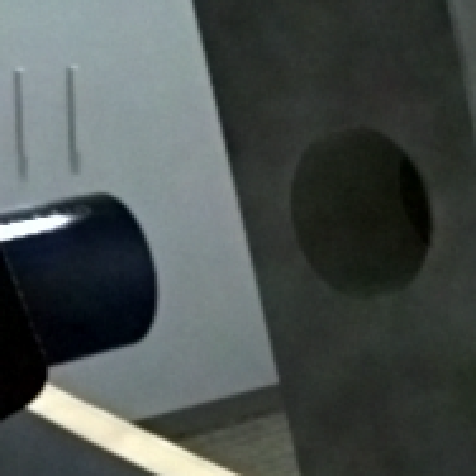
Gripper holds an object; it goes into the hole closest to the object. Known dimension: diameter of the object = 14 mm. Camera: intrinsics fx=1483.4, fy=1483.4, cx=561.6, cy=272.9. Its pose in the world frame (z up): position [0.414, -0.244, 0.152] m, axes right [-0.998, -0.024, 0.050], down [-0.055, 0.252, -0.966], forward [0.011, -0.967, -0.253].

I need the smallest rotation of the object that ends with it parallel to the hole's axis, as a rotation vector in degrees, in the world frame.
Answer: [3, -2, 14]

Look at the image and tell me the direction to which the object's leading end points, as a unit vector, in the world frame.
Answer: [-0.68, -0.73, 0.07]

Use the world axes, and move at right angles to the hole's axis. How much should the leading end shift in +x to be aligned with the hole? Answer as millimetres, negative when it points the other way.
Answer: -5.4

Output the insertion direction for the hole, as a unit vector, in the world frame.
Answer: [-0.48, -0.87, 0.00]

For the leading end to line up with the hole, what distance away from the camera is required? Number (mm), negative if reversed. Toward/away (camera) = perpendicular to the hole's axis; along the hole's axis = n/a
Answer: -6.3

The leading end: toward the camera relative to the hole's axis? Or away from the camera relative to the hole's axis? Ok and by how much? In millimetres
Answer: away, 6.3 mm

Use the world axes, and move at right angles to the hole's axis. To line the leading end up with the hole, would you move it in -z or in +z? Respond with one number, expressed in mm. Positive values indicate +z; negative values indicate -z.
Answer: 1.5

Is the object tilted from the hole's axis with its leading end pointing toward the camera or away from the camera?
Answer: toward

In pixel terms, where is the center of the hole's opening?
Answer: [359, 214]

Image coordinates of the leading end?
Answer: [122, 266]

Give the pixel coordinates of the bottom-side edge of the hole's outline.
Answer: [381, 299]

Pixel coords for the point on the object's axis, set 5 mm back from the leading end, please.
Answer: [71, 278]

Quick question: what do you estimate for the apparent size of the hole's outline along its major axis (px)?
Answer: 178 px

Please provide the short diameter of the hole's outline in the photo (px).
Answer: 137 px

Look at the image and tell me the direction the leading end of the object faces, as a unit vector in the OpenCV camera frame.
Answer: [0.70, -0.21, 0.68]

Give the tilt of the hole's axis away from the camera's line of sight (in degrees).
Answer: 39°

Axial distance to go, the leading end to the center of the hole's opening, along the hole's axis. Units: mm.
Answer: 26.5 mm

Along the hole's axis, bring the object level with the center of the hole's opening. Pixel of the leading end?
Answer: [311, 219]

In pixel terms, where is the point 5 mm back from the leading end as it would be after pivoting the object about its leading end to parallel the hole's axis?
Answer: [79, 277]
